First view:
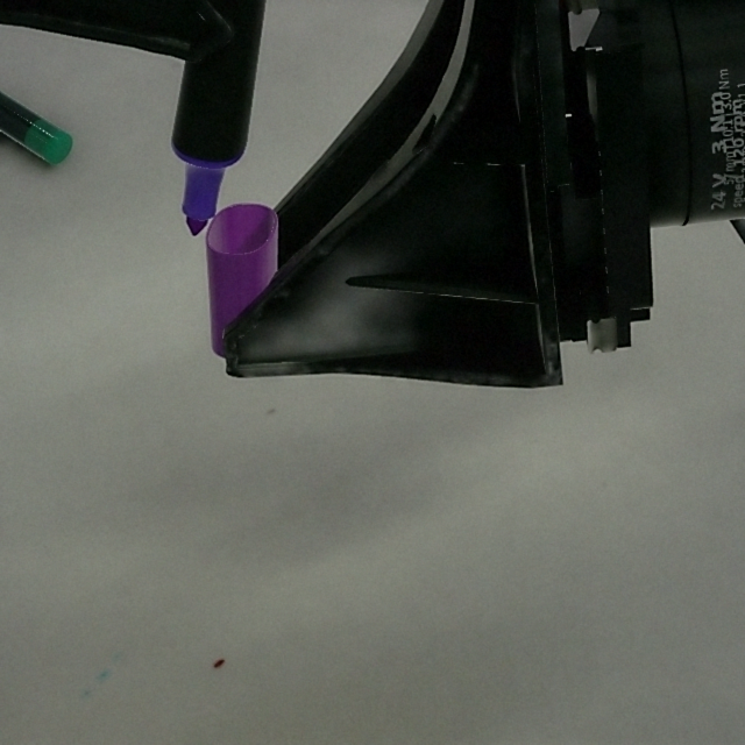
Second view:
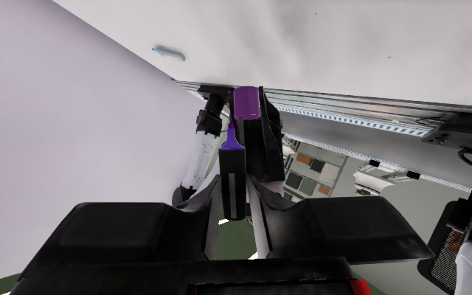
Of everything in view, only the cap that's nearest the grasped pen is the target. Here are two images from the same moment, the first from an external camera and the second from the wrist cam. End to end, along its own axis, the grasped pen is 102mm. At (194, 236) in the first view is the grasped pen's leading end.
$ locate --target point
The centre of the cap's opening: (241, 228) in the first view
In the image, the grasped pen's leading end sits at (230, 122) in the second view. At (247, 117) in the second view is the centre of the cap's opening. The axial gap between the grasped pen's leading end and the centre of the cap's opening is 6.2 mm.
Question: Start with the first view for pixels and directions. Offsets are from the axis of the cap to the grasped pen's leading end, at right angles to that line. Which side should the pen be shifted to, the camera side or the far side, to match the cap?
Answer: The far side, 15.1 mm.
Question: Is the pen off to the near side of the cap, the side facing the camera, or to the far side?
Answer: near
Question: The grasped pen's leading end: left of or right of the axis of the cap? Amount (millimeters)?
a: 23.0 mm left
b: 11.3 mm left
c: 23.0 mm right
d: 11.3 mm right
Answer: b
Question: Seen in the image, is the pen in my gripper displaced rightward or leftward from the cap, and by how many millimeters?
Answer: Leftward, 11.3 mm
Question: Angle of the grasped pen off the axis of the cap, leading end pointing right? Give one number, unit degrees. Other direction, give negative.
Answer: -10
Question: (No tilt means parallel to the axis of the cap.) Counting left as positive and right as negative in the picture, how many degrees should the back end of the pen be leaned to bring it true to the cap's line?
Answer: 10°
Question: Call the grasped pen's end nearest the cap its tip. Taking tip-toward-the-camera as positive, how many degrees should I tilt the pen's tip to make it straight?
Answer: 3 degrees
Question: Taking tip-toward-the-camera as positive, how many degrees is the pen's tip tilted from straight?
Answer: -3 degrees
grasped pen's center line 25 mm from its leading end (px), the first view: (209, 142)
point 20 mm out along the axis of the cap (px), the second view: (248, 135)
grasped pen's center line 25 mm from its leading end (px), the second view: (231, 146)
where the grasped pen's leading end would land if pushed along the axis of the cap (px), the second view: (230, 116)
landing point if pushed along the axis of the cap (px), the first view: (195, 259)
